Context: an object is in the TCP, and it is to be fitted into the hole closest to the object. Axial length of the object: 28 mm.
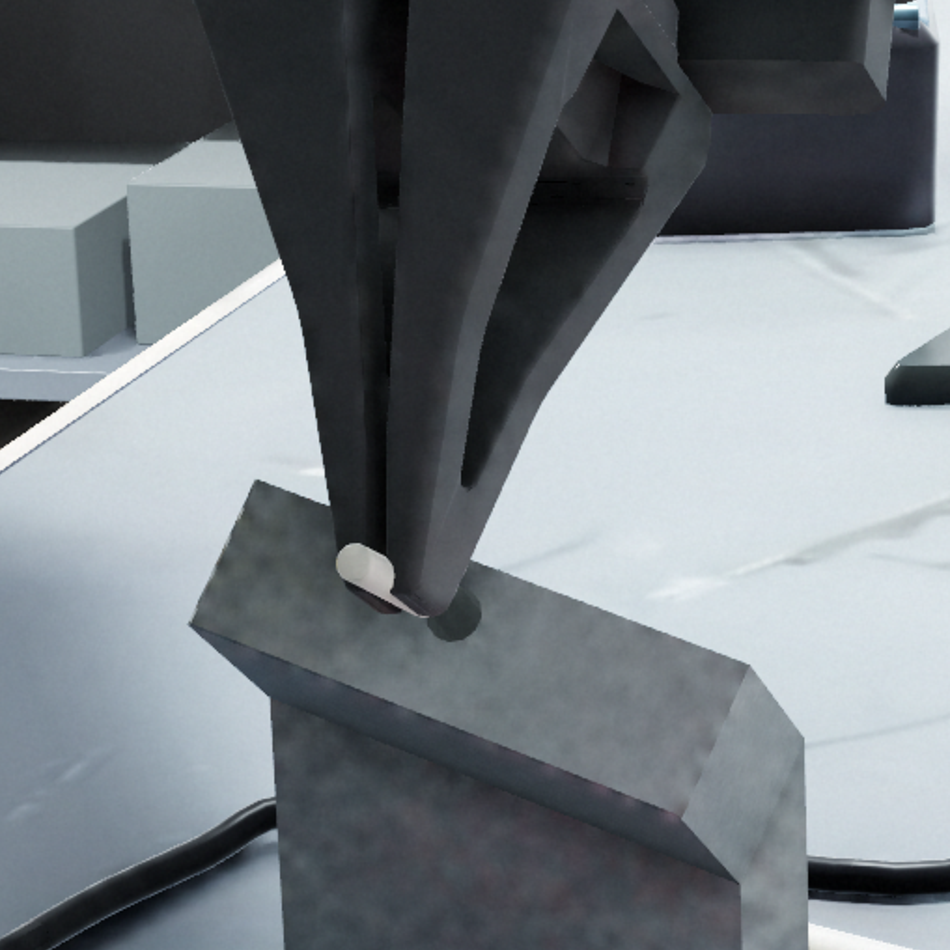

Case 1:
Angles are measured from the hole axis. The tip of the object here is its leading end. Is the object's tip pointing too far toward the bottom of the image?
No
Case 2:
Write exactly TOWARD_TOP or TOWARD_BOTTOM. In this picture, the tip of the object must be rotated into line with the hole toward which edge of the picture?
TOWARD_BOTTOM
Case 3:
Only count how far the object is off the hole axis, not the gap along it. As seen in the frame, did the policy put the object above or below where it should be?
Below
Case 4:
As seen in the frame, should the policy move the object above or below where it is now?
Above
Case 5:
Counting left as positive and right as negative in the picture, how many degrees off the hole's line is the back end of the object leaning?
2.0°
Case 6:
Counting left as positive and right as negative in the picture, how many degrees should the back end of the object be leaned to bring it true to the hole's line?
-2.0°
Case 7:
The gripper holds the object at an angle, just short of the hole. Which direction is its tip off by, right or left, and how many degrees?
Right, 2.0 degrees
